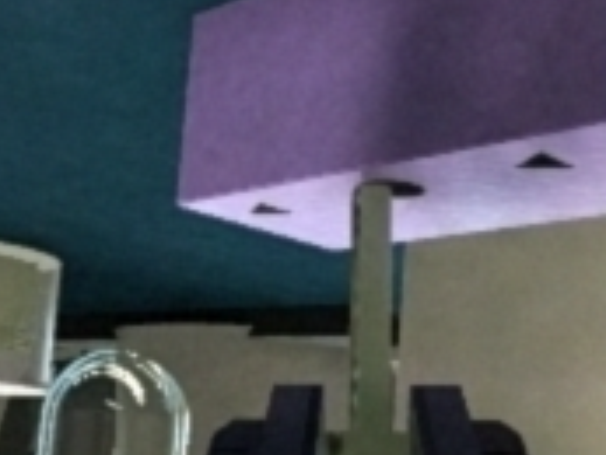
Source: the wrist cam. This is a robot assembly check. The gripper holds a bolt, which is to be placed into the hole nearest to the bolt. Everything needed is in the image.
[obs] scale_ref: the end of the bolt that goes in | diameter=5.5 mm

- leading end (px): [371, 188]
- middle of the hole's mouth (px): [391, 189]
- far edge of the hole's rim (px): [391, 197]
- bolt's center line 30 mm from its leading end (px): [369, 402]
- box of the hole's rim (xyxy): [358, 179, 425, 197]
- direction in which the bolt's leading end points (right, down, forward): [0.01, -0.98, 0.19]
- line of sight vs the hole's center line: 74.9°
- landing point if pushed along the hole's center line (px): [372, 182]
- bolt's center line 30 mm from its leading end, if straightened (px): [357, 402]
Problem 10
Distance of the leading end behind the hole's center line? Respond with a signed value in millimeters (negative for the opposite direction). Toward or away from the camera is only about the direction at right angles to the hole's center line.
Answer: -2.8
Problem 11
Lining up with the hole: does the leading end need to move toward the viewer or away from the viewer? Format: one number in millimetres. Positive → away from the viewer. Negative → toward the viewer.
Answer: 2.8
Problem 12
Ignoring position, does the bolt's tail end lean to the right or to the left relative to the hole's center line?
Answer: right
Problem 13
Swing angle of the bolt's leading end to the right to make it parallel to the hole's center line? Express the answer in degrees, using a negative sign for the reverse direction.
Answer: 3.2
